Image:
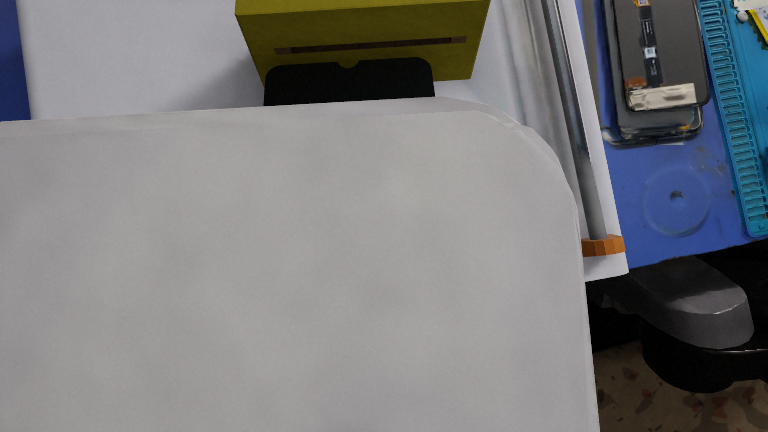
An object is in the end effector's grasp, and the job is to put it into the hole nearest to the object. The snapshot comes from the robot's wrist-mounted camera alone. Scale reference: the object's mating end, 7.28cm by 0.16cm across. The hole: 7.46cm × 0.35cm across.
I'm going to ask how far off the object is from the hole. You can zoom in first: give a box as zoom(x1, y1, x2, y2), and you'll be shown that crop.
zoom(210, 0, 640, 430)
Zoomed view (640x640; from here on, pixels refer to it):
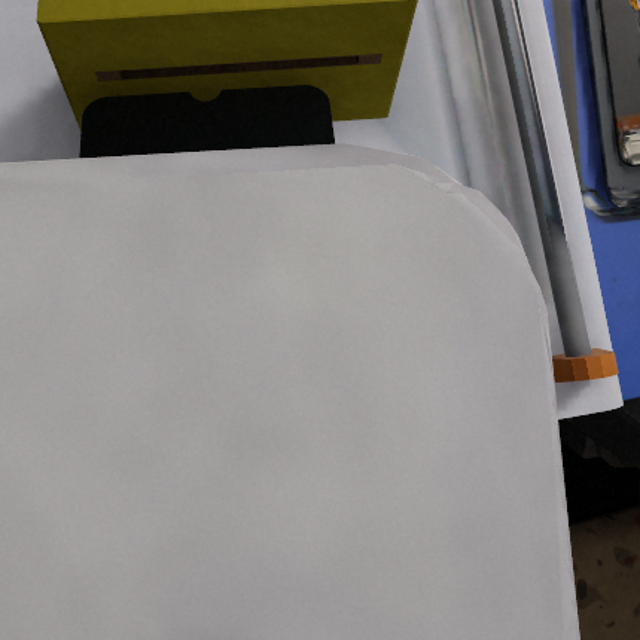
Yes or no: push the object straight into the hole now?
No. Shift the object 10.9 mm to the right and 3.6 mm further from the camera. Then slide it straight in.
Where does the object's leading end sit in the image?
[205, 92]
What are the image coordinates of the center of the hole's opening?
[239, 67]
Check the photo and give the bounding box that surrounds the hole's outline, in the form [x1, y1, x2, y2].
[118, 55, 359, 79]
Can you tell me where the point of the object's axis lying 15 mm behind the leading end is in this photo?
[206, 132]
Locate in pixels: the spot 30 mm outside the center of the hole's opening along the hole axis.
[245, 145]
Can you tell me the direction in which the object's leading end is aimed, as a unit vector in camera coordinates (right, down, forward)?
[-0.06, -0.91, 0.41]
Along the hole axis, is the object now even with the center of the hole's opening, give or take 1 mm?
no
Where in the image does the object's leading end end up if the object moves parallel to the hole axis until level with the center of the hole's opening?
[203, 60]
